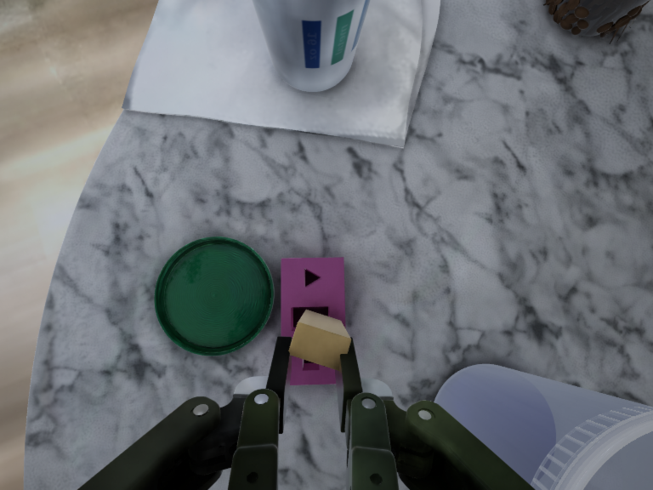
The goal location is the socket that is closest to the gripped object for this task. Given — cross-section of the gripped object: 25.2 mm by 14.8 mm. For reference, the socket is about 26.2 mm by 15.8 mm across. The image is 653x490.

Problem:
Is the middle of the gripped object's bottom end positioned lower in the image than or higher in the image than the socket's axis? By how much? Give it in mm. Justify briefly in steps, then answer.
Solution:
Leading end at (320, 325), socket at (310, 318)
Gap along the axis ≈ 2.2 mm
Pushed straight in, it lands at (320, 325)
Its miss has a component of 6.4 px toward the bottom of the picture
Scale that way ≈ 1.51 px/mm
Offset = 6.4 / 1.51 = 4.2 mm
Answer: 4.2 mm lower
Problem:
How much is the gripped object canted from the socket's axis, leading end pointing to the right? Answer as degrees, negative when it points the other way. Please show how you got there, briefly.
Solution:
Leading end at (320, 325)
50 mm back along its center line: (319, 337)
If it were straight, that would be at (321, 336)
The difference has a component of 1.4 px to the left
At about 1.94 px/mm, that's 1.4 / 1.94 = 0.7 mm
Its rear end leans asin(0.7 / 50) = 1° that way, so its leading end points to the right
Answer: 1
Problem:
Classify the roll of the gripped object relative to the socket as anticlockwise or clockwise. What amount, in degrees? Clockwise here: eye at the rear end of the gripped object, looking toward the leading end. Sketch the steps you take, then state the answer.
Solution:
Across its leading end, its midline runs from (302, 319) to (338, 331)
Matched to the socket, that would run from (301, 325) to (339, 325)
So it's rolled about 19° clockwise
Answer: 19 deg clockwise
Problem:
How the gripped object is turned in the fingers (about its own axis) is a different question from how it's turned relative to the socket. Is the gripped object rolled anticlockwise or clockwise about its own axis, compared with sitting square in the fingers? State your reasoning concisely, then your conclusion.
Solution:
Across its leading end, its midline runs from (302, 319) to (338, 331)
Square in the fingers, that would run from (301, 324) to (338, 326)
So it's rolled about 15° clockwise
Answer: clockwise
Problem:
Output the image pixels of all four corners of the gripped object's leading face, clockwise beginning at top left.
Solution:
(305, 309), (341, 320), (334, 342), (299, 330)
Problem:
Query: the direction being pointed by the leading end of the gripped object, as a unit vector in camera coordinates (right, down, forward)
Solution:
[-0.02, 0.13, 0.99]
